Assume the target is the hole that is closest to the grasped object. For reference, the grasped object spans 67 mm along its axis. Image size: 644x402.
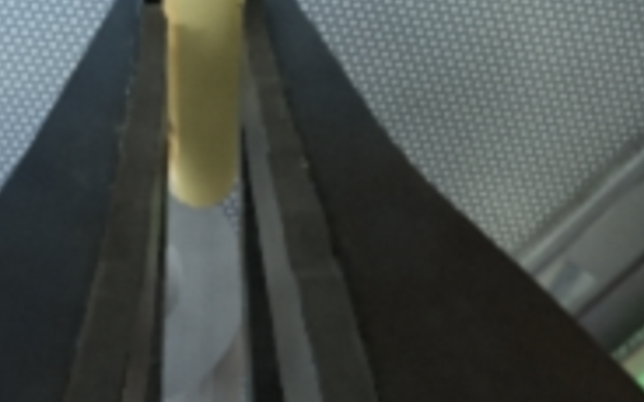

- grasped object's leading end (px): (201, 186)
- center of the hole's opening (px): (132, 278)
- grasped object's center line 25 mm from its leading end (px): (203, 26)
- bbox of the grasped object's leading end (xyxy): [169, 158, 233, 215]
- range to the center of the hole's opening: 13.0 cm
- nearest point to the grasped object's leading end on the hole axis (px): (128, 179)
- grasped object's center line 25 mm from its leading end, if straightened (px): (204, 29)
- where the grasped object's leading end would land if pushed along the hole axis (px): (199, 284)
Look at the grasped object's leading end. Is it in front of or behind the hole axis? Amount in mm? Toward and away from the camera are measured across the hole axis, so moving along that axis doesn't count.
in front, 1.2 mm
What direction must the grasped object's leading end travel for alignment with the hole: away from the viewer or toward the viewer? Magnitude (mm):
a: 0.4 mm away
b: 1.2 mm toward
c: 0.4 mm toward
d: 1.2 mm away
d
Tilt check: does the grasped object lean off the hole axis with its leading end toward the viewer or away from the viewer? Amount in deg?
toward, 1°
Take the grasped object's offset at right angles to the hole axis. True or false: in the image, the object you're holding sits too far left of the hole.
False
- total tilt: 1°
